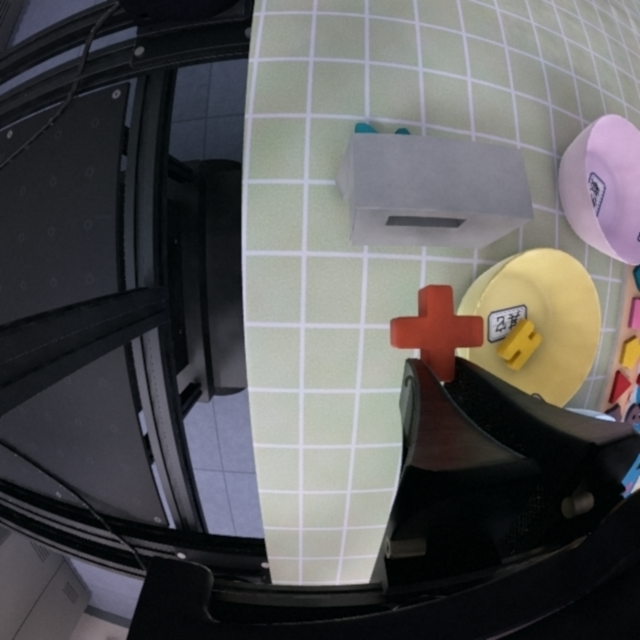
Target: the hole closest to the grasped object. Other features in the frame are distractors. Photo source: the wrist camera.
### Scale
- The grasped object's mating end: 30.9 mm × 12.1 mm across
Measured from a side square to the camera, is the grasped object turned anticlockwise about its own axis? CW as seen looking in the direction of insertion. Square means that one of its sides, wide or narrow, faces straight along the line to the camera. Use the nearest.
no
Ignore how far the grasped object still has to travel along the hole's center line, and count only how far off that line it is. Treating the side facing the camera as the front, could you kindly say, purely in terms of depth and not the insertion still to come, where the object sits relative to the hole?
In front of it
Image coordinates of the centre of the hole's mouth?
(425, 221)
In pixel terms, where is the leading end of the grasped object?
(434, 286)
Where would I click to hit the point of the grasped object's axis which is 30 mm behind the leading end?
(436, 371)
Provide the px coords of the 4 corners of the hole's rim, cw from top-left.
(389, 215), (467, 219), (457, 228), (384, 225)
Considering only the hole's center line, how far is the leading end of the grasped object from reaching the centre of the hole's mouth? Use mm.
27.1 mm
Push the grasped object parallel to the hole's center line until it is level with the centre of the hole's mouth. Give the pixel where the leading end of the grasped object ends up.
(430, 213)
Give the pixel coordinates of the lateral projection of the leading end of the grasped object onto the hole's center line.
(429, 289)
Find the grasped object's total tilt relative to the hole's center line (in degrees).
1.5°
